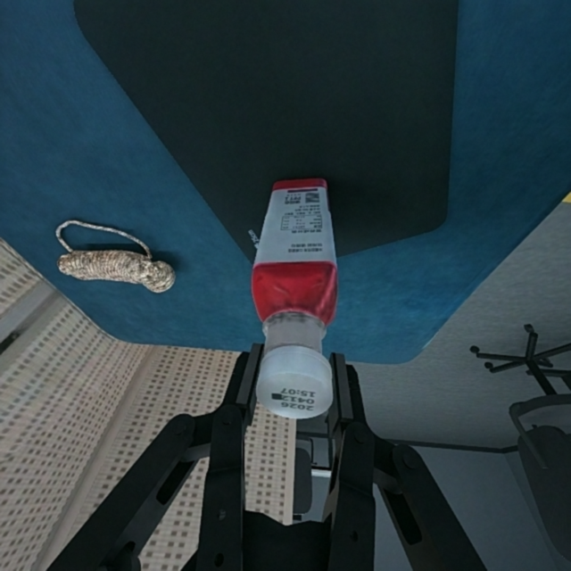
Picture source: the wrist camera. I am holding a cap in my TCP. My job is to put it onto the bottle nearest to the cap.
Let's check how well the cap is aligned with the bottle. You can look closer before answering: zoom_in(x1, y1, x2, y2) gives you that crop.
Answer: zoom_in(230, 300, 360, 430)
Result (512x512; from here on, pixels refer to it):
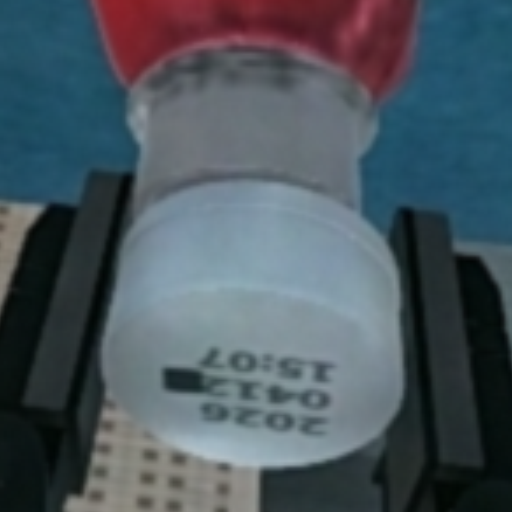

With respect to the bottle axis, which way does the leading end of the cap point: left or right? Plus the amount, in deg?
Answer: right, 1°

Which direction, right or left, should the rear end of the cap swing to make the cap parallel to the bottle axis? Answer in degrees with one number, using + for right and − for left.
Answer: 1

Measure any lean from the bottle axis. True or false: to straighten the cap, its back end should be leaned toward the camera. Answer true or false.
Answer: false

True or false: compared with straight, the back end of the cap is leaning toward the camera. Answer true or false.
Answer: true

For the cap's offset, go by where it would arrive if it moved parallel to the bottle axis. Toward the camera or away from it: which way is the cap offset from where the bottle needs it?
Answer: Away
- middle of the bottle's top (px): (245, 224)
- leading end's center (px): (257, 277)
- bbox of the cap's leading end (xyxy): [119, 178, 398, 361]
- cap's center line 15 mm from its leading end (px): (250, 374)
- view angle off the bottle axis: 65°
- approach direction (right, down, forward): [0.08, -0.73, 0.67]
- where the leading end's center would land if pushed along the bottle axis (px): (259, 232)
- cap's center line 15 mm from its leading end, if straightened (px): (251, 388)
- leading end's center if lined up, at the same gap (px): (243, 269)
